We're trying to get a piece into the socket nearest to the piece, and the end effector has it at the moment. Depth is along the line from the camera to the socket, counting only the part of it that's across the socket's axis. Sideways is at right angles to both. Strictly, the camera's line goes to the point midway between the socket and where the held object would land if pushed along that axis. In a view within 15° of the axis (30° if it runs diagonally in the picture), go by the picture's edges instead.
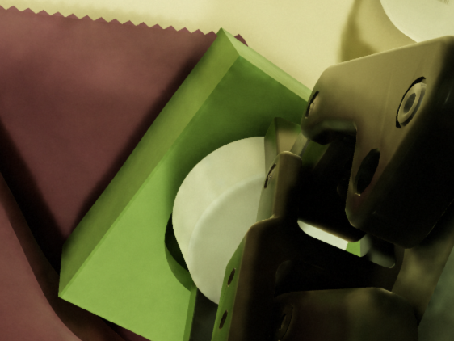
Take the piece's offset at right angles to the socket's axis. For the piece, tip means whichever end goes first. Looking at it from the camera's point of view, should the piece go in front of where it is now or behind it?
behind
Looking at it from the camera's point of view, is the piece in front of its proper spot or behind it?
front
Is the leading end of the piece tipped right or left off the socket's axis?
Left
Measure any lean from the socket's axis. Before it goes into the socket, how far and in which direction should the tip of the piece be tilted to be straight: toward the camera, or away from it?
4.9° away from the camera
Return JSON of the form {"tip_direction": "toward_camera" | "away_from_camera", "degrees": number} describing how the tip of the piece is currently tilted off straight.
{"tip_direction": "toward_camera", "degrees": 4.9}
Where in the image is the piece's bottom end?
[249, 207]
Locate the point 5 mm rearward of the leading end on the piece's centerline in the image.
[255, 217]
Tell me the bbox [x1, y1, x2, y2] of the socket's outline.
[164, 163, 326, 305]
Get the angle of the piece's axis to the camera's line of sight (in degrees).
37.8
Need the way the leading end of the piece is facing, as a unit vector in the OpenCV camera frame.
[-0.25, -0.44, 0.86]
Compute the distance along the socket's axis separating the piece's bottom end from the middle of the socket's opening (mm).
3
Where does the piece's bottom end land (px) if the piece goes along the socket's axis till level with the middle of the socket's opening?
[247, 202]
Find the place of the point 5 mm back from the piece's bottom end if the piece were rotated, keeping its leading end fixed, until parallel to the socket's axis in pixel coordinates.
[253, 216]
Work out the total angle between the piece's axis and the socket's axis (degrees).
7.0
